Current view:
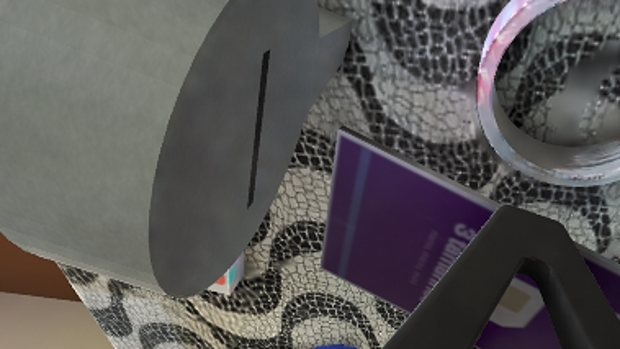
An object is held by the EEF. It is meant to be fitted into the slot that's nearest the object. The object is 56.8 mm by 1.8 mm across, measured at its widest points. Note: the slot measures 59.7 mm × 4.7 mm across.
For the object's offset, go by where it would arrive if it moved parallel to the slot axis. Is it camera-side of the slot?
Yes.
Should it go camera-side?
No.
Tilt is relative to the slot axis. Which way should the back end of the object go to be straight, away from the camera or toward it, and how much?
Away from the camera, 9.3 degrees.
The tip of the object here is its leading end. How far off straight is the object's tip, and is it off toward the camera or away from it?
9.3°, away from the camera
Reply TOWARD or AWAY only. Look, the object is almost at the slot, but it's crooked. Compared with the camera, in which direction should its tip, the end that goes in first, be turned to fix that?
TOWARD
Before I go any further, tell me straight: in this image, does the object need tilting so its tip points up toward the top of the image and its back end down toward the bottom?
No
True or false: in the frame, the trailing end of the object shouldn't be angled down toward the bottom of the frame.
True
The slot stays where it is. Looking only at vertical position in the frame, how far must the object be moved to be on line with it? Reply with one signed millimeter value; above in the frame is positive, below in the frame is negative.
+12 mm
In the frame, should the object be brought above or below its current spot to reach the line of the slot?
Above
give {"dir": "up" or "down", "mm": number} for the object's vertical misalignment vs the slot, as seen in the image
{"dir": "down", "mm": 12}
